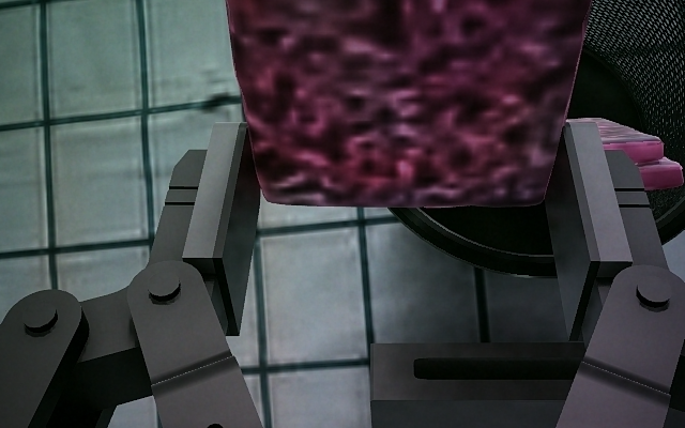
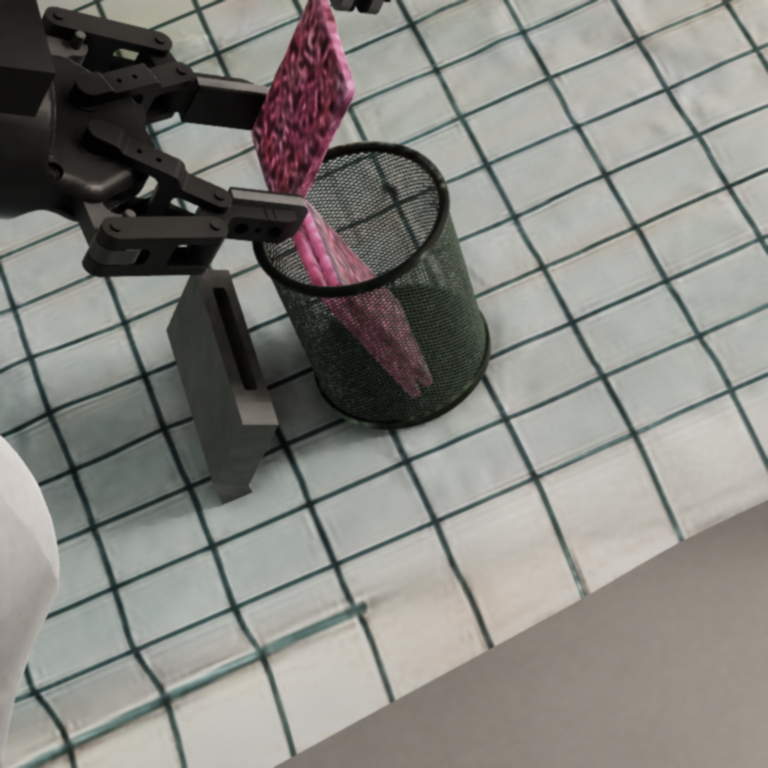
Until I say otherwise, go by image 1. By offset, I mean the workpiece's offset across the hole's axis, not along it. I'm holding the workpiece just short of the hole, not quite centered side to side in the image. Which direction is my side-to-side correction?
Rightward.
